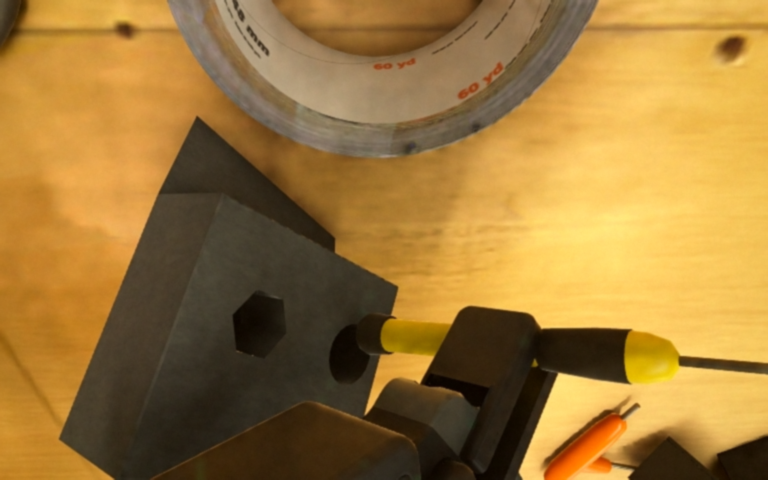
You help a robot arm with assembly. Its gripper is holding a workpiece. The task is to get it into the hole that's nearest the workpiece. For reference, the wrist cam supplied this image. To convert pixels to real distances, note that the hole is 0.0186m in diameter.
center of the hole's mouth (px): [350, 354]
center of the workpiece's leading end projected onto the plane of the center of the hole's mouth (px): [355, 330]
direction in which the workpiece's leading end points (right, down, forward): [-0.78, 0.04, 0.63]
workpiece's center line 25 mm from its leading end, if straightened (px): [436, 347]
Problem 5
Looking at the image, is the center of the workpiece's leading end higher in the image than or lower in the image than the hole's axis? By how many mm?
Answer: 7.3 mm higher
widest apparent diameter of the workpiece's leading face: 41 px
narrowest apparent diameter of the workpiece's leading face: 26 px
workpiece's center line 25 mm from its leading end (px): [436, 339]
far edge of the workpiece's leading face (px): [380, 336]
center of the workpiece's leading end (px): [367, 333]
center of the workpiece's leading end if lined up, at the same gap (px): [363, 357]
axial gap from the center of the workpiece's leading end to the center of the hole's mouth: 5.2 mm
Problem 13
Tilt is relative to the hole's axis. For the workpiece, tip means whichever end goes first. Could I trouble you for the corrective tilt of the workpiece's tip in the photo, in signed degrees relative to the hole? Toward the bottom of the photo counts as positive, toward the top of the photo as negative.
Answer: -4.7°
